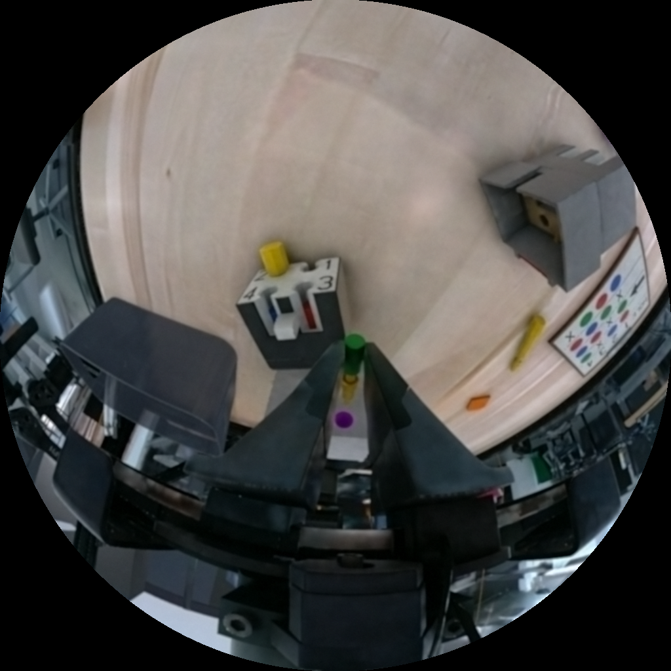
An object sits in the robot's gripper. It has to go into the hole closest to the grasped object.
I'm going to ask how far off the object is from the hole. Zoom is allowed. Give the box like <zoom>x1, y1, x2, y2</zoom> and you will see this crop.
<zoom>300, 350, 400, 450</zoom>
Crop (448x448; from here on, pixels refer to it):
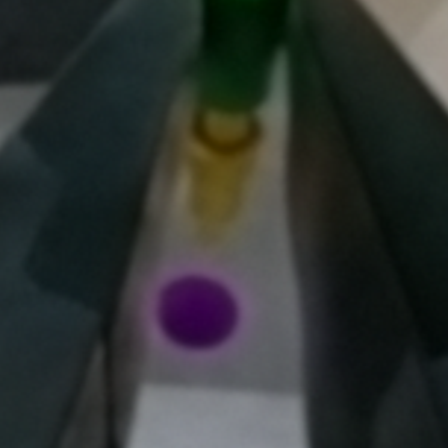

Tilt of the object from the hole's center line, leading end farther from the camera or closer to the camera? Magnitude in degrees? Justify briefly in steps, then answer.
Leading end at [209, 245]
30 mm back along its center line: [226, 116]
If it were straight, that would be at [242, 121]
The difference has a component of 0.4 px farther from the camera
At about 6.88 px/mm, that's 0.4 / 6.88 = 0.1 mm
Its rear end leans asin(0.1 / 30) = 0° that way
Final answer: 0°

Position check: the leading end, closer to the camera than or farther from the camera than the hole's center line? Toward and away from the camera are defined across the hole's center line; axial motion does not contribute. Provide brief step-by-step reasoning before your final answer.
Leading end at [209, 245], hole at [196, 312]
Gap along the axis ≈ 25.8 mm
Pushed straight in, it lands at [188, 321]
Its miss has a component of 11.1 px closer to the camera
Scale that way ≈ 5.54 px/mm
Offset = 11.1 / 5.54 = 2.0 mm
Final answer: Closer

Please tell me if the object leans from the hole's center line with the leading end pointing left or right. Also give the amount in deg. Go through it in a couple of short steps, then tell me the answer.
Leading end at [209, 245]
30 mm back along its center line: [226, 116]
If it were straight, that would be at [242, 121]
The difference has a component of 16.5 px left
At about 8.67 px/mm, that's 16.5 / 8.67 = 1.9 mm
Its rear end leans asin(1.9 / 30) = 4° that way, so its leading end points right
Final answer: 4° right
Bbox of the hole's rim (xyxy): [158, 278, 235, 346]
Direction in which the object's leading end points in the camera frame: [-0.03, 0.73, 0.68]
